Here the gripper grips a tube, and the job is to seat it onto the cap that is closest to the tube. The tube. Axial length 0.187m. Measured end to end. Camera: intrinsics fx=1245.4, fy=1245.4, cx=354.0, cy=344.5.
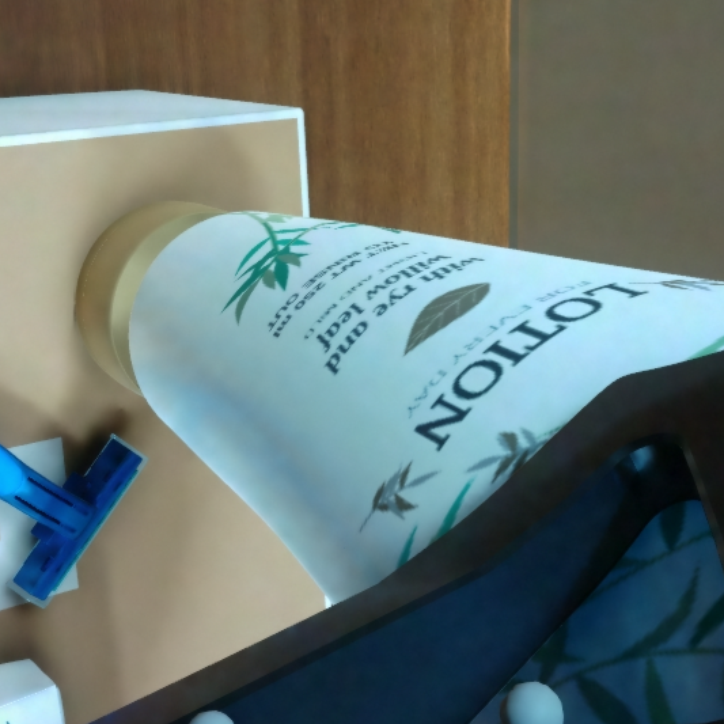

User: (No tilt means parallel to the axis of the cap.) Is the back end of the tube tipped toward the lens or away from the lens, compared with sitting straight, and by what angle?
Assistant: Toward the lens, 9°

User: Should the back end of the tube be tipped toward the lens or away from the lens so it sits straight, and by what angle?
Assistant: Away from the lens, 9°

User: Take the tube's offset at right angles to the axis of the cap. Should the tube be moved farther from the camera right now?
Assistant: Yes

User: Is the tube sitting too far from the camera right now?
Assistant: No

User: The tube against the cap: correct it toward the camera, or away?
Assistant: away
